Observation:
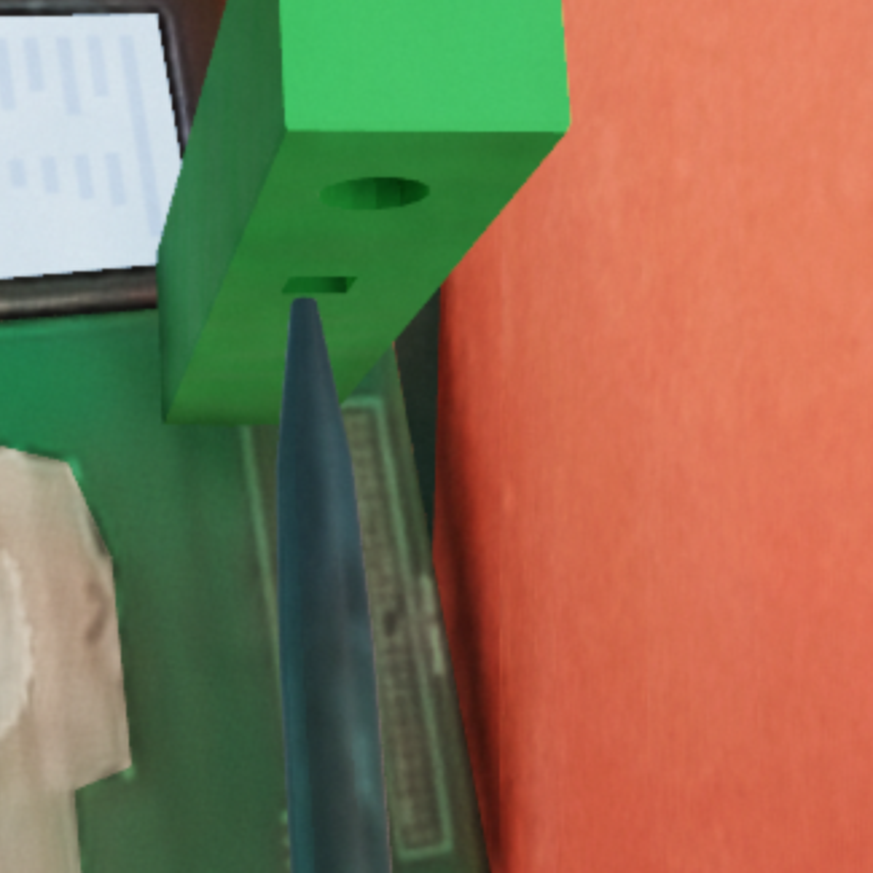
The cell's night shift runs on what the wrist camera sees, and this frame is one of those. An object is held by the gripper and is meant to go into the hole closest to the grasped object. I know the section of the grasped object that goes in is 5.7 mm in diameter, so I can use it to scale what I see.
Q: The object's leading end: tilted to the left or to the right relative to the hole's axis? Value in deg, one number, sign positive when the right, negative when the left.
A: -1.2

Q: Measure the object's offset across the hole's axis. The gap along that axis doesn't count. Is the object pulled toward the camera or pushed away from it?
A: pushed

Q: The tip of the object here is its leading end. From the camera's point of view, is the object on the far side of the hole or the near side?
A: The far side

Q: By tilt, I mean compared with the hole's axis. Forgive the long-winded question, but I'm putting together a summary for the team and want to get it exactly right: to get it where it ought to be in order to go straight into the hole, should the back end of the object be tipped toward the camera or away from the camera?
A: Away

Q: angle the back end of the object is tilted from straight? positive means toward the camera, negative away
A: +6.0°
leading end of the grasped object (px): [303, 299]
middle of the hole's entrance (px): [373, 194]
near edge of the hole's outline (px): [373, 177]
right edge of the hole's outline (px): [430, 191]
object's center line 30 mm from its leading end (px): [330, 711]
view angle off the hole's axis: 73.5 degrees
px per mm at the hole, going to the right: 13.8
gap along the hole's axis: 6.9 mm
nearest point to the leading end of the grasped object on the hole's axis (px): [378, 285]
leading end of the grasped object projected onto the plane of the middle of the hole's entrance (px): [299, 208]
